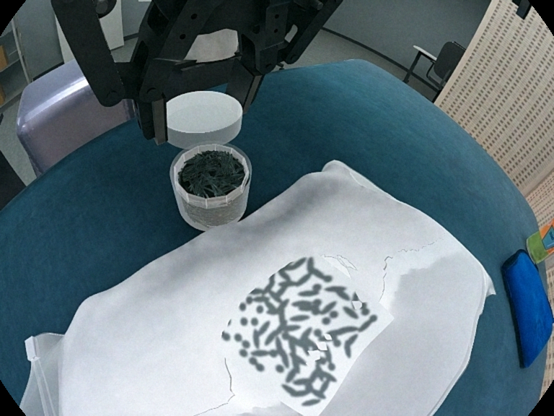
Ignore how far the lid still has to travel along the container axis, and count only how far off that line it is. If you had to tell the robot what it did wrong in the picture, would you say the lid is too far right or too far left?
I'd say it's too far left.

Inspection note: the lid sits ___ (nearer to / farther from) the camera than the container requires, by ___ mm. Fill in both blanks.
Farther from, 30.2 mm
